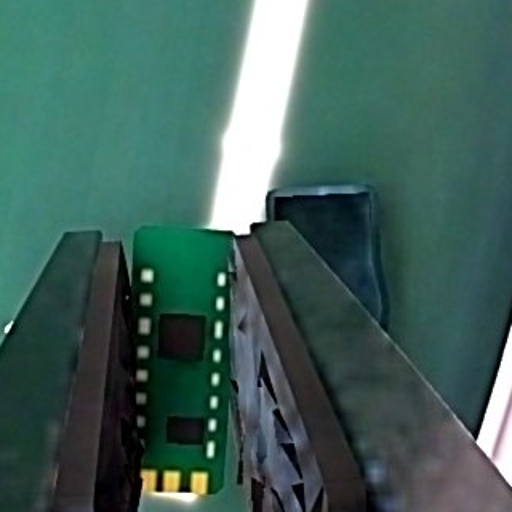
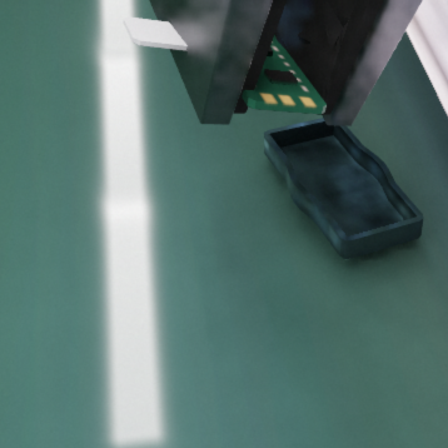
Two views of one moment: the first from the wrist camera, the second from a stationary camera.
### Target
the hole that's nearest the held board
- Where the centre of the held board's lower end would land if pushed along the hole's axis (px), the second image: [263, 200]
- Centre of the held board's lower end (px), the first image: [179, 362]
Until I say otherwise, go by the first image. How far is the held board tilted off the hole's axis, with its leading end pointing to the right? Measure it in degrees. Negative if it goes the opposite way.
-14.4
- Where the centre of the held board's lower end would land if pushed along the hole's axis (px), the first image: [218, 324]
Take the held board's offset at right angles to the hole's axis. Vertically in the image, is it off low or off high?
Low
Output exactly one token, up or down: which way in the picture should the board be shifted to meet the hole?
up
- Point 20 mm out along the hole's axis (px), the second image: [344, 65]
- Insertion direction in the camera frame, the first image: [0.25, -0.09, 0.97]
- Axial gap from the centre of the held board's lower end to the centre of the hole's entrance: 23.9 mm
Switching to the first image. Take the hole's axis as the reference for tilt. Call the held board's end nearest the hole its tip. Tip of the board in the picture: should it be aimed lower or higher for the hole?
higher
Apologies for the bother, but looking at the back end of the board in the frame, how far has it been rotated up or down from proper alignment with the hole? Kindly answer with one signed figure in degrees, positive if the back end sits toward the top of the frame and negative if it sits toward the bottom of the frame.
+3.2°
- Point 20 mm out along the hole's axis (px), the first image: [321, 338]
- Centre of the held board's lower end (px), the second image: [256, 65]
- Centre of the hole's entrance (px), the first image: [326, 310]
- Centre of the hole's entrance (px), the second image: [340, 173]
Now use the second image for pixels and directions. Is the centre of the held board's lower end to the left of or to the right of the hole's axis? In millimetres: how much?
12.9 mm left
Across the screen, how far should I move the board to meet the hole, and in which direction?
12.9 mm to the right
